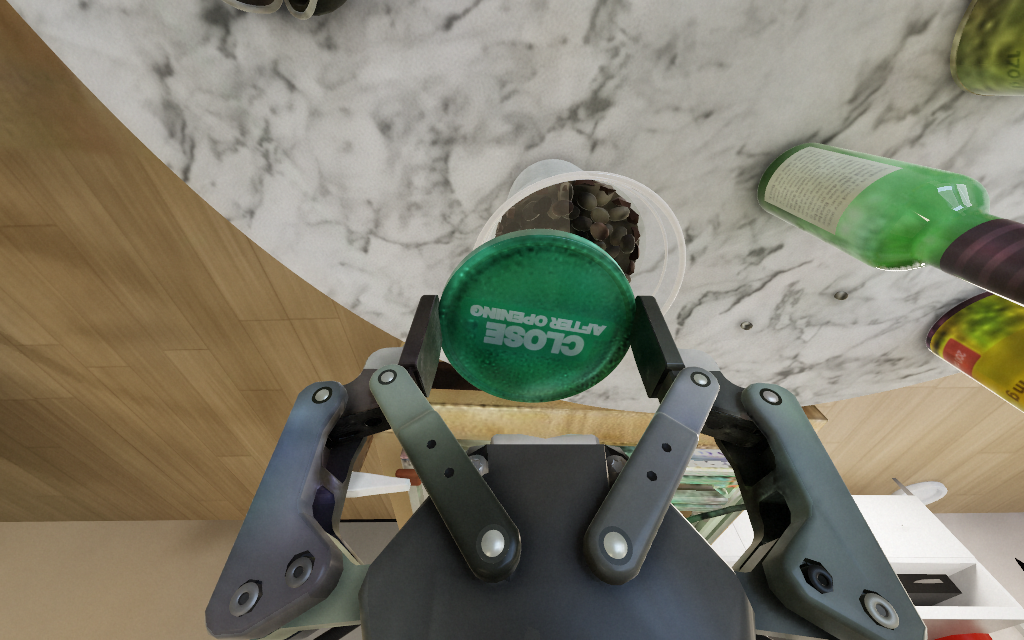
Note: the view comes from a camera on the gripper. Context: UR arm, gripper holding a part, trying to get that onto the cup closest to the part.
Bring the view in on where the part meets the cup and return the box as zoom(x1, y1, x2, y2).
zoom(360, 60, 830, 530)
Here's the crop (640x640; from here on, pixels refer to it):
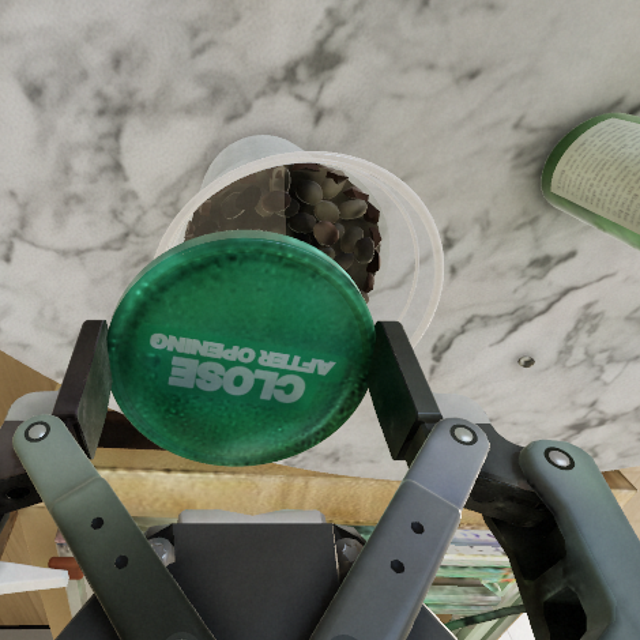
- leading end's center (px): (238, 358)
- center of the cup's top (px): (293, 307)
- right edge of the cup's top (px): (445, 277)
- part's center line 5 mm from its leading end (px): (239, 367)
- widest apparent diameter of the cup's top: 302 px
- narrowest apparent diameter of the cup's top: 253 px
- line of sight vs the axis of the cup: 32°
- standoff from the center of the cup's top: 11.1 mm
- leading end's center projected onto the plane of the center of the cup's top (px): (236, 340)
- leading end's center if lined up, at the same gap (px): (298, 325)
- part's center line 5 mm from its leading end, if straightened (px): (239, 368)

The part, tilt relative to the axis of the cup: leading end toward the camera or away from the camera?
away

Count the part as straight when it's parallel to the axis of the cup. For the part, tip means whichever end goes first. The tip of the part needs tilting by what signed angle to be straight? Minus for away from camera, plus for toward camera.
+4°

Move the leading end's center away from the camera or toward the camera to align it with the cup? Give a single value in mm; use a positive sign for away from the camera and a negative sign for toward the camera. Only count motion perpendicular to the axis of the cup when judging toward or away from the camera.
-8.8
